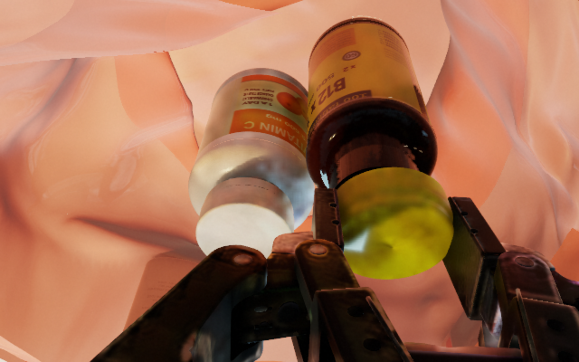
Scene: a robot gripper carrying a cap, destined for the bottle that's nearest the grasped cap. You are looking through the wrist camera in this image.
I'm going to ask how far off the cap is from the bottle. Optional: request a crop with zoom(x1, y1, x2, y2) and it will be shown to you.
zoom(270, 90, 480, 300)
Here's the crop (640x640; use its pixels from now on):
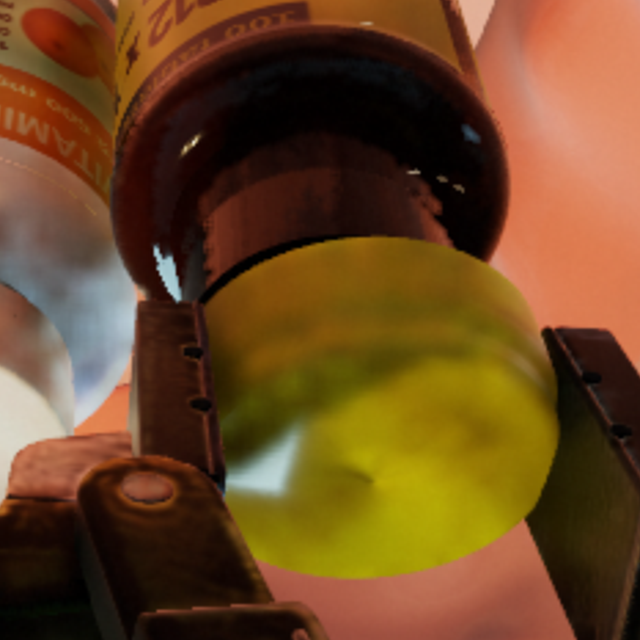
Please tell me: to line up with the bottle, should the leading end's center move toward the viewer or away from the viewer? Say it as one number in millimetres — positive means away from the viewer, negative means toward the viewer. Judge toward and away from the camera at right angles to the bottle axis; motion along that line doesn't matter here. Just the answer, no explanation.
-0.7
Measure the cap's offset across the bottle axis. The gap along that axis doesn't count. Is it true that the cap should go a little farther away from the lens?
No
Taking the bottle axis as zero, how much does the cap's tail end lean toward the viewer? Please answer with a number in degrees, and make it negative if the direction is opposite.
-4
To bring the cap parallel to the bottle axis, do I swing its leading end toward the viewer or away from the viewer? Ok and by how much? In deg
4° away
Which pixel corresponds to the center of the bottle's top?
(327, 350)
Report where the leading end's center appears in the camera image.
(356, 371)
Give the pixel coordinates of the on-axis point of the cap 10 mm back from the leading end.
(366, 440)
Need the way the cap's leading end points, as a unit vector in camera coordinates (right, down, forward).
[0.03, -0.69, 0.72]
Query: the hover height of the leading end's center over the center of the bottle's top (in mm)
3.2
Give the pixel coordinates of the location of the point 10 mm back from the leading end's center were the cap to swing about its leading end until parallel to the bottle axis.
(366, 435)
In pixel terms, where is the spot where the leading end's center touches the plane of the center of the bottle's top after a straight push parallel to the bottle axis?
(353, 351)
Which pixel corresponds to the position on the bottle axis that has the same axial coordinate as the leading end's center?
(329, 369)
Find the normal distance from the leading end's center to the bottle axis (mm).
2.9
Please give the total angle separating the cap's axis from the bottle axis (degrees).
4
